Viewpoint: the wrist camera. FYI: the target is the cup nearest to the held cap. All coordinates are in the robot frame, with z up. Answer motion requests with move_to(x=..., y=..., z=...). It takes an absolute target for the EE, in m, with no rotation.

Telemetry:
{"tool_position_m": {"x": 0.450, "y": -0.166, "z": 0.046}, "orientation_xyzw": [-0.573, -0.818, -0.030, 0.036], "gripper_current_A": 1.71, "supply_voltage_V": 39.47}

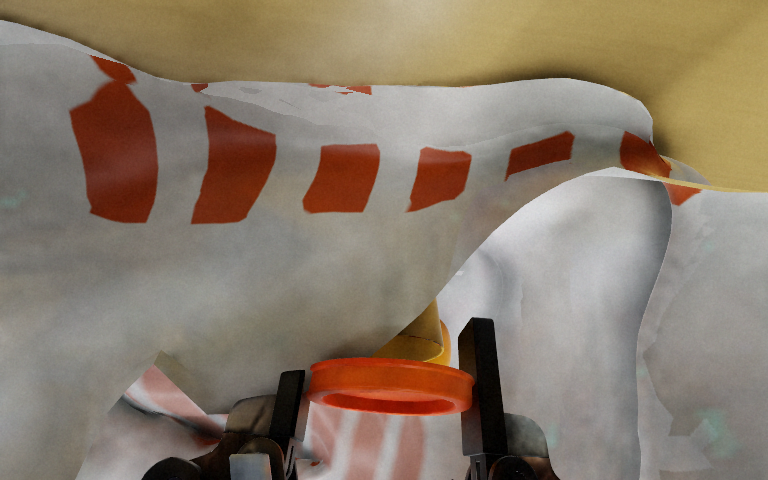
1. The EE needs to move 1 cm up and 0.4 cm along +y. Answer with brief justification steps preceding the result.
Now at {"x": 0.450, "y": -0.166, "z": 0.046}
Move by {"x": 0.000, "y": 0.004, "z": 0.010}
x: 0.450 + 0.000 = 0.450
y: -0.166 + 0.004 = -0.162
z: 0.046 + 0.010 = 0.056
So: move_to(x=0.450, y=-0.162, z=0.056)
